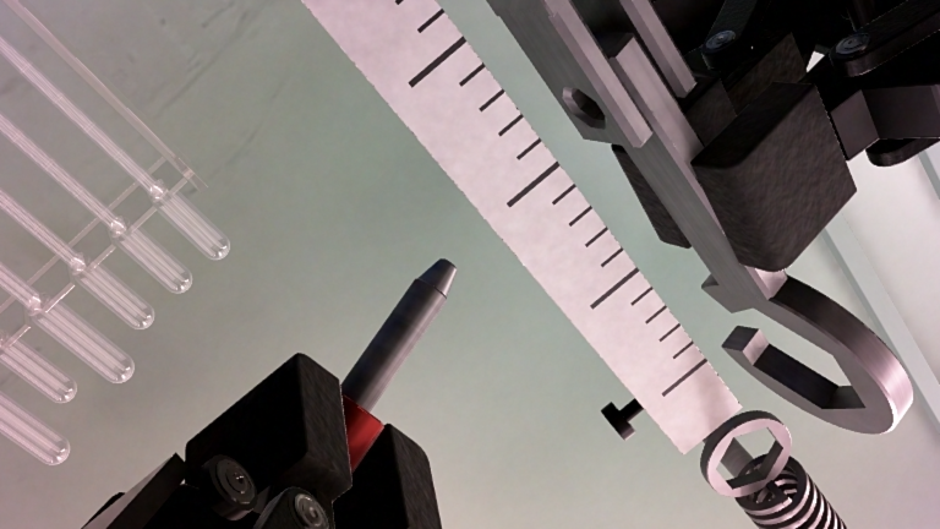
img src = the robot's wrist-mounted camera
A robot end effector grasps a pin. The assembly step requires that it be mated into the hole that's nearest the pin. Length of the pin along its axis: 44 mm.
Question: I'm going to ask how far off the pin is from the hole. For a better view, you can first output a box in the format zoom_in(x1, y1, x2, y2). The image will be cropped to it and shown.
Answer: zoom_in(220, 59, 690, 529)
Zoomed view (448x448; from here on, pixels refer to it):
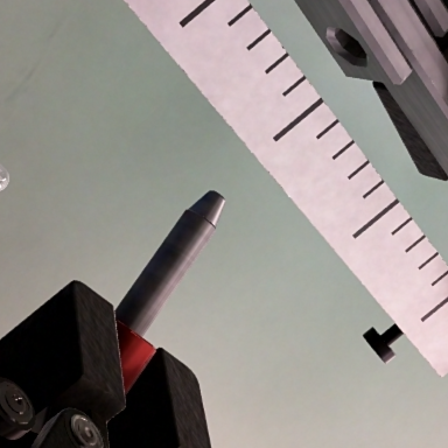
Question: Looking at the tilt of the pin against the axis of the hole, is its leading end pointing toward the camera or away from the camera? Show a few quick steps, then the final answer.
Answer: Leading end at x=218, y=194
20 mm back along its center line: x=133, y=316
If it were straight, that would be at x=119, y=305
The difference has a component of 0.4 px away from the camera
At about 0.67 px/mm, that's 0.4 / 0.67 = 0.6 mm
Its rear end leans asin(0.6 / 20) = 2° that way, so its leading end points toward the camera
Final answer: Toward
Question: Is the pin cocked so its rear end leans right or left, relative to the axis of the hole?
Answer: Right
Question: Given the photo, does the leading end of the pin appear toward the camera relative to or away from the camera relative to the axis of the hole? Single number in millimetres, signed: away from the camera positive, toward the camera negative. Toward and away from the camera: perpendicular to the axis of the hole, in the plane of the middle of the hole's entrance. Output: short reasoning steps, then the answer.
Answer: Leading end at x=218, y=194, hole at x=347, y=46
Gap along the axis ≈ 24.8 mm
Pushed straight in, it lands at x=332, y=68
Its miss has a component of 26.2 px away from the camera
Scale that way ≈ 2.99 px/mm
Offset = 26.2 / 2.99 = 8.8 mm
Final answer: 8.8
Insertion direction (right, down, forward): [0.65, -0.72, 0.24]
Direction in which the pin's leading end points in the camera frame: [0.56, -0.80, 0.21]
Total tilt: 7°
